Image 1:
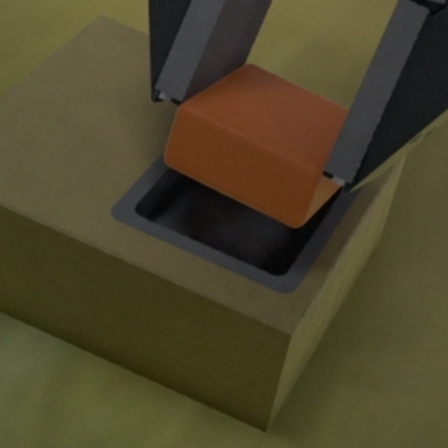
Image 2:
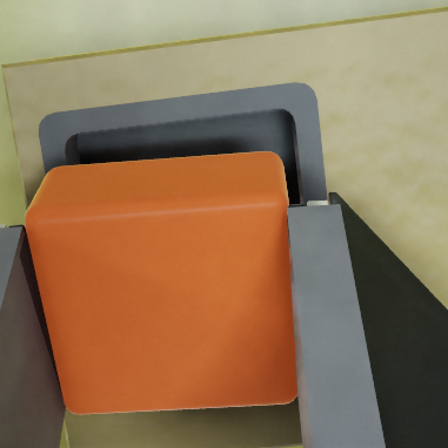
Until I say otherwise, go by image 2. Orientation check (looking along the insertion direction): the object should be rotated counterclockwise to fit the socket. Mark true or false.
True
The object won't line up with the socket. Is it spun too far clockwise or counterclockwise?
It's spun 2° too far clockwise.
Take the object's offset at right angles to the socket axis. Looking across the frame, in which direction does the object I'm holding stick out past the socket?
To the left.
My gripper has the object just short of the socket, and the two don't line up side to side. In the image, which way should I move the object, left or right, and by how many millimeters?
Right, 1.6 mm
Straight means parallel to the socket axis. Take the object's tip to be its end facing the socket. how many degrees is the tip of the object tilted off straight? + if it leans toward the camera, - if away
+14°
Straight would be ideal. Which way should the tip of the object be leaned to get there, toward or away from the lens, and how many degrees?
Away from the lens, 14°
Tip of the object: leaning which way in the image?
Left
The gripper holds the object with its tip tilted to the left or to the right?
The tip is tilted to the left.
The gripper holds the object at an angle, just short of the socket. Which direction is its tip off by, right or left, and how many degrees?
Left, 3 degrees
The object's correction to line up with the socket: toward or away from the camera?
Toward
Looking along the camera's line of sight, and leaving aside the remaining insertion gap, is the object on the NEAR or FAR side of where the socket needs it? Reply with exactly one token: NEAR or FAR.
FAR
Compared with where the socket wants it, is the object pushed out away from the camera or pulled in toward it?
Pushed out
